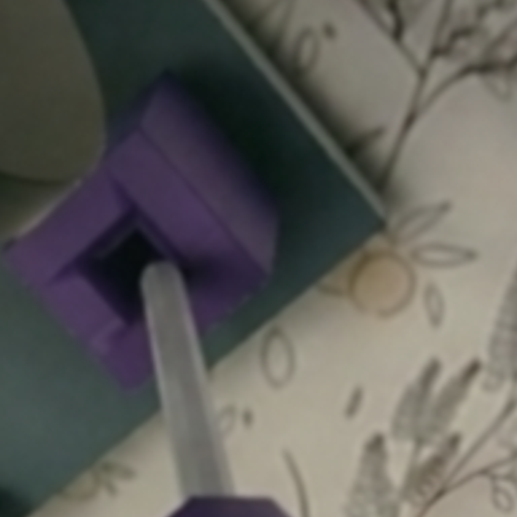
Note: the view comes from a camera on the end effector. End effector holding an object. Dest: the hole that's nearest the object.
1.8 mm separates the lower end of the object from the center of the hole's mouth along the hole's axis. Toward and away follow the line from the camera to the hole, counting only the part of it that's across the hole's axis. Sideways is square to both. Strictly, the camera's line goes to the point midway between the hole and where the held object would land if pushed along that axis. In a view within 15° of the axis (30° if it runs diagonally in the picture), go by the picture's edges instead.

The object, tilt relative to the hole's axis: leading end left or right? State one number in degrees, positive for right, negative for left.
-8.9
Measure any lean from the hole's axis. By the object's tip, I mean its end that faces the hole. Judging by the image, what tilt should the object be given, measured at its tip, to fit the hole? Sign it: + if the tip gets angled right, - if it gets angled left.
8.9°
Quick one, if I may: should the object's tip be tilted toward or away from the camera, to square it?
Toward
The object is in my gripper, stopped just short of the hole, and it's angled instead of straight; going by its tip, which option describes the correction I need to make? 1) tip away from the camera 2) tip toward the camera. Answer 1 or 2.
2
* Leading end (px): [160, 276]
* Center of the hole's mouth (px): [134, 267]
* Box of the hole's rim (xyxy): [75, 208, 193, 324]
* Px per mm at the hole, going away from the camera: 7.2
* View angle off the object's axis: 17.6°
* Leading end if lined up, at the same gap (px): [132, 272]
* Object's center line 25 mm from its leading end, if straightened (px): [137, 345]
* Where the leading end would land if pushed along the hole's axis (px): [162, 271]
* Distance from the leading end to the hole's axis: 0.0038 m
